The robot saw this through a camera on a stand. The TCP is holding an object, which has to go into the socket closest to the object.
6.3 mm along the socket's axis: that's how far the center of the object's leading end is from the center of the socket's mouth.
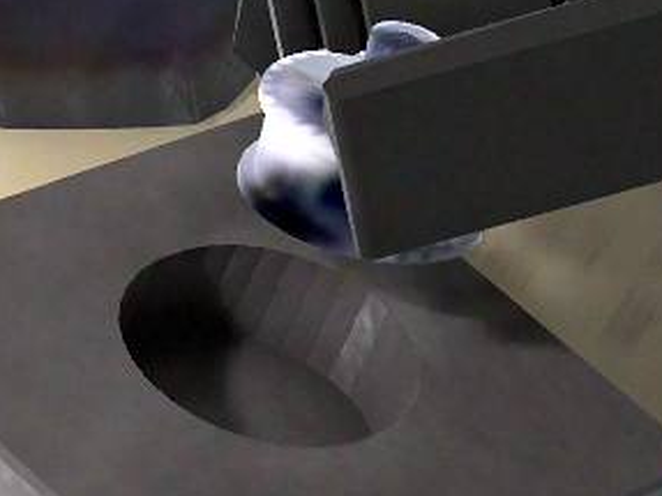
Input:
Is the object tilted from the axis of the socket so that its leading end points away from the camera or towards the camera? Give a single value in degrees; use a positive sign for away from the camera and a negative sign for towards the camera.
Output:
-7

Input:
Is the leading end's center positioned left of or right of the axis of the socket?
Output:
right

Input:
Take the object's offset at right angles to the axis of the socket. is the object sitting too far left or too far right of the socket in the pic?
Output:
too far right

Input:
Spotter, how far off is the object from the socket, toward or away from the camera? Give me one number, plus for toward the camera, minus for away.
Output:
-16 mm

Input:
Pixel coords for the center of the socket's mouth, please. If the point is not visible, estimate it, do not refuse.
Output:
(271, 343)

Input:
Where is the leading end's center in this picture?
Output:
(361, 200)

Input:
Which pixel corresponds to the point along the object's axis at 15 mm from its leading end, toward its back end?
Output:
(414, 45)

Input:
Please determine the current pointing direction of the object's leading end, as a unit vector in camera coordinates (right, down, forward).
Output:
[-0.26, 0.83, 0.49]

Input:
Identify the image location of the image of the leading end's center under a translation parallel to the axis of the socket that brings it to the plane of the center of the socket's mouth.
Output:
(334, 257)
